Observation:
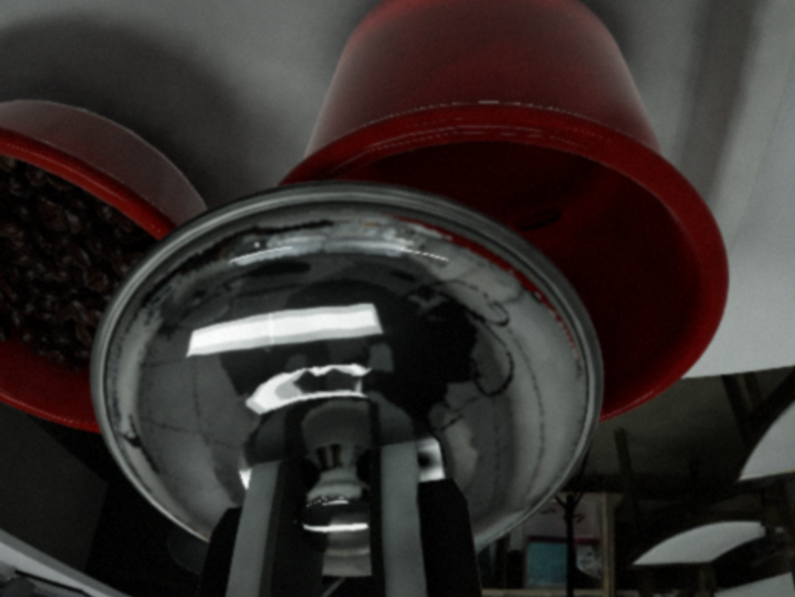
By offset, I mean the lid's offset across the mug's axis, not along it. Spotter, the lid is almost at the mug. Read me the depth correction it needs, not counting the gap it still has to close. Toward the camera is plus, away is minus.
+9.3 mm

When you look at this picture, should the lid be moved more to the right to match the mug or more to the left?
right

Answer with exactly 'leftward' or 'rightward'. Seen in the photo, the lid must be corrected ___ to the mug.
rightward

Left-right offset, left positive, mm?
23.8 mm

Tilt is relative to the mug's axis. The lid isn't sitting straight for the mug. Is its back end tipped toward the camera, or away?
Toward

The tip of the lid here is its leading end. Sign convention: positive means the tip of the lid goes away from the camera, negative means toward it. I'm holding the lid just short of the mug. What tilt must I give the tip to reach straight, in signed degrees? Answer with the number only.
-19

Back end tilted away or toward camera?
toward

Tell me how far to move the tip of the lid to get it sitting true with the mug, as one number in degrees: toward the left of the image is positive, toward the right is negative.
-7°
